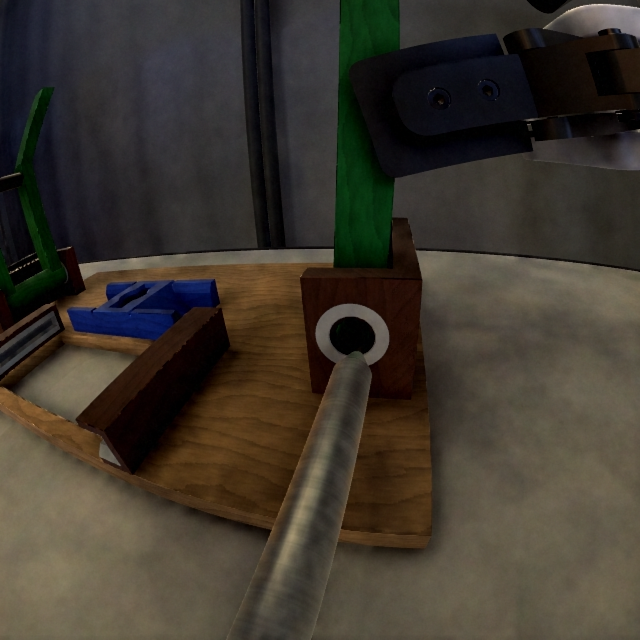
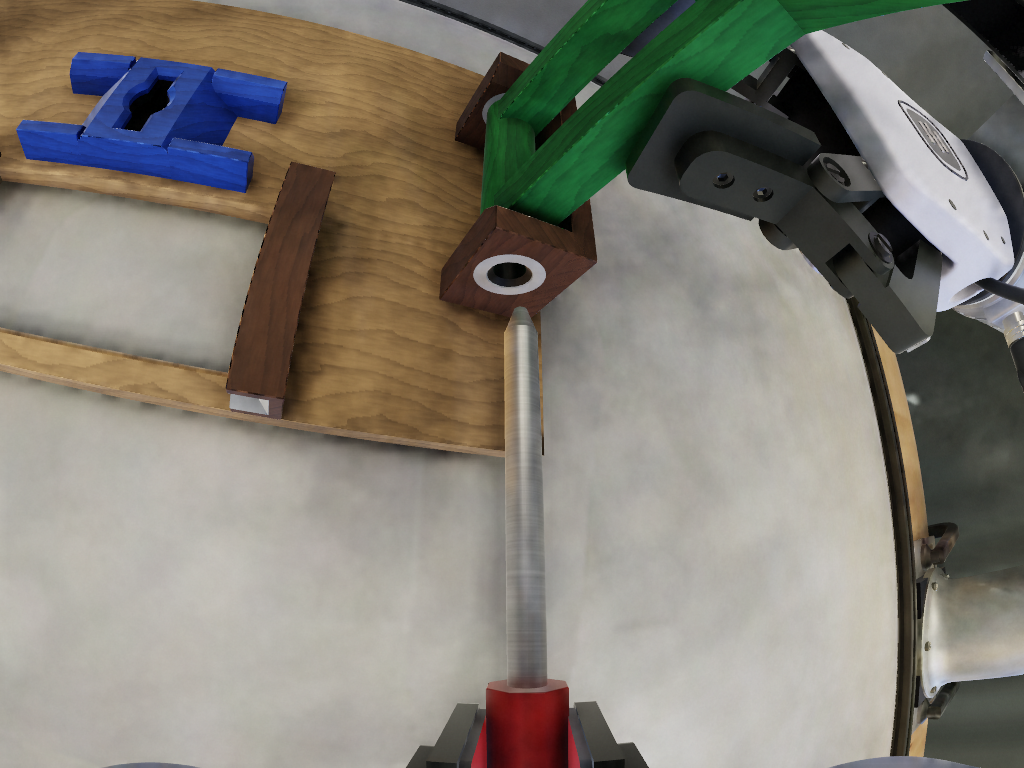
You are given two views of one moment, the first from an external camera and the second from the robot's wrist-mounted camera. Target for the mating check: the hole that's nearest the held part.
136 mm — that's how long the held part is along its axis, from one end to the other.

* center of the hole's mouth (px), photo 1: (351, 337)
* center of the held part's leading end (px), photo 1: (356, 356)
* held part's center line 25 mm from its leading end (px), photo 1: (337, 426)
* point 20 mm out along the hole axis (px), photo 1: (341, 382)
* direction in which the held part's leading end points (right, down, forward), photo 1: [0.23, -0.42, 0.88]
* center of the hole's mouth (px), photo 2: (509, 275)
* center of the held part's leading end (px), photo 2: (520, 309)
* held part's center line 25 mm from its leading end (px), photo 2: (522, 392)
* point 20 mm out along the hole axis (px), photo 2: (509, 336)
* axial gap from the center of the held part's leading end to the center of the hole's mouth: 0.0115 m
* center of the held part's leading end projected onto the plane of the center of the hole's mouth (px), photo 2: (519, 275)
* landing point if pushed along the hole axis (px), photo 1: (361, 333)
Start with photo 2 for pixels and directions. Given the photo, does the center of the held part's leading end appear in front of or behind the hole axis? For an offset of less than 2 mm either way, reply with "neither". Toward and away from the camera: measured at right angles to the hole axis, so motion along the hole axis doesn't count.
neither
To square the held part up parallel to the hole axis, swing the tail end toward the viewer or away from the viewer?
away
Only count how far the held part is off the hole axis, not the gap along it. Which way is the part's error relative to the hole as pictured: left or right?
Right
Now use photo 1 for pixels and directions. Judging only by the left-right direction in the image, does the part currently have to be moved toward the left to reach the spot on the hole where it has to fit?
Yes
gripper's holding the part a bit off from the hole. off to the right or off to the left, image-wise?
to the right
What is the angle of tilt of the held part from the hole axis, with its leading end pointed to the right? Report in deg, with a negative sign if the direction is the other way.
+2
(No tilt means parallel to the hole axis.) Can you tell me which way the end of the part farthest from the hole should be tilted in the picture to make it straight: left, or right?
Right
